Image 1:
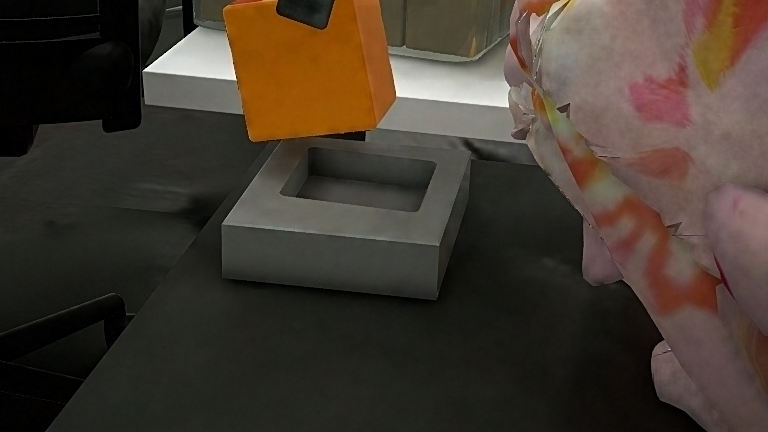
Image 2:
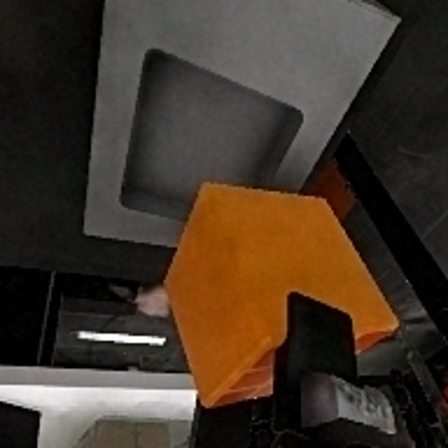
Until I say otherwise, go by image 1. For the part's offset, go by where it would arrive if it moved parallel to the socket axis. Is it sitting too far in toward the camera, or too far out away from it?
Too far out away from it

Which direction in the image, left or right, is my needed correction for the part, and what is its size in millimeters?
Right, 15.0 mm

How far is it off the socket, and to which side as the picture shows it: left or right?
15.0 mm to the left

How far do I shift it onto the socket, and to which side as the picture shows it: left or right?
15.0 mm to the right

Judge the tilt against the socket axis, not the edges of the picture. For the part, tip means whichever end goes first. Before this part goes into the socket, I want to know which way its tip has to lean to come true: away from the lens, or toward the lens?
Away from the lens

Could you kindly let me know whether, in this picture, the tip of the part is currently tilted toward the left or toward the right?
The tip is tilted toward the right.

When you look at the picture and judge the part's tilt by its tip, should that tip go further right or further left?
The tip should go further left.
